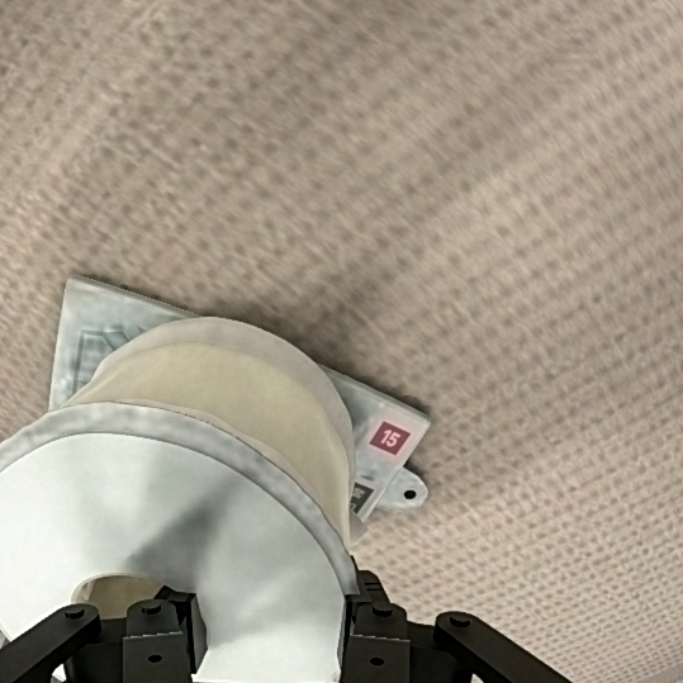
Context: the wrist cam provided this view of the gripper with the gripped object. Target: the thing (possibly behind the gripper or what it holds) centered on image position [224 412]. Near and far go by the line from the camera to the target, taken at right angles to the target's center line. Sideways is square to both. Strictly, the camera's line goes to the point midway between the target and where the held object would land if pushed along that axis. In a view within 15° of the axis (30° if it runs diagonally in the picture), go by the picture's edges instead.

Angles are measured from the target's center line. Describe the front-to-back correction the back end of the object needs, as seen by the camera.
Leaning away from the camera
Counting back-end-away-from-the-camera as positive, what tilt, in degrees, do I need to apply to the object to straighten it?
7 degrees
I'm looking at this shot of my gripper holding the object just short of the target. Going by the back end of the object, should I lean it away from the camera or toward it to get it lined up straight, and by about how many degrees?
Away from the camera, 7°
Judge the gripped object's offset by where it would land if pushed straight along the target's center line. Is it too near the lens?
No
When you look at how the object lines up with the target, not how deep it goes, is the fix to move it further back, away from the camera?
No
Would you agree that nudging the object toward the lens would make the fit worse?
No
